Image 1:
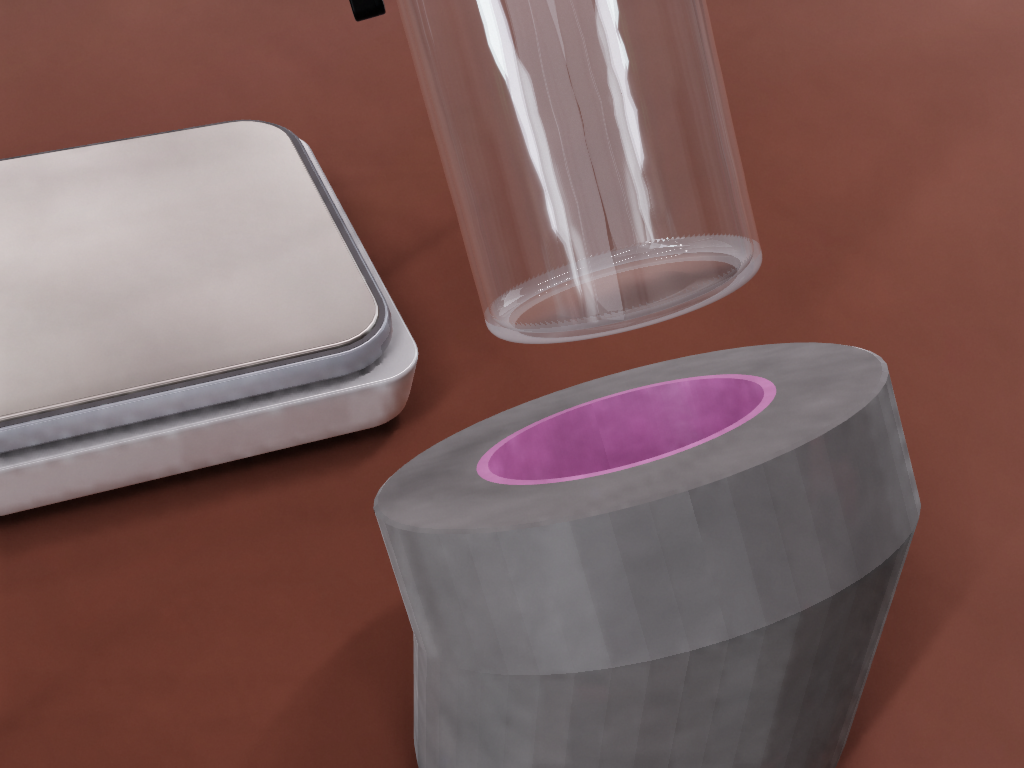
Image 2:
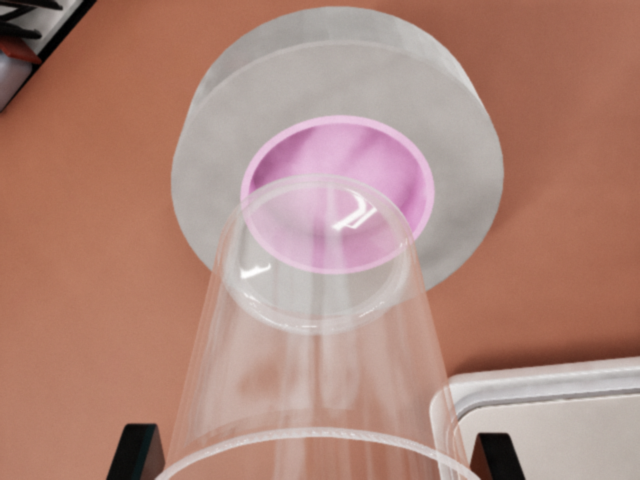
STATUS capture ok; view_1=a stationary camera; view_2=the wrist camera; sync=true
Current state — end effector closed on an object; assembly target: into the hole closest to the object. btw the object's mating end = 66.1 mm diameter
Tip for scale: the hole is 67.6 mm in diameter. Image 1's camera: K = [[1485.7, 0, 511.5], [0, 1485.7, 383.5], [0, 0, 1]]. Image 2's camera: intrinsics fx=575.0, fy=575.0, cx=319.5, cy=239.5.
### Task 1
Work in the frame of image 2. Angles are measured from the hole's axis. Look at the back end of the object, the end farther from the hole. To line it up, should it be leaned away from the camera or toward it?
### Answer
Away
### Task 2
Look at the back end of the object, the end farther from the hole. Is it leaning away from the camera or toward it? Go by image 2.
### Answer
Toward it
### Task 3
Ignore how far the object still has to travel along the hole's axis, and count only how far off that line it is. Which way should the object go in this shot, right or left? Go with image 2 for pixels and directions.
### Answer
It should go right.
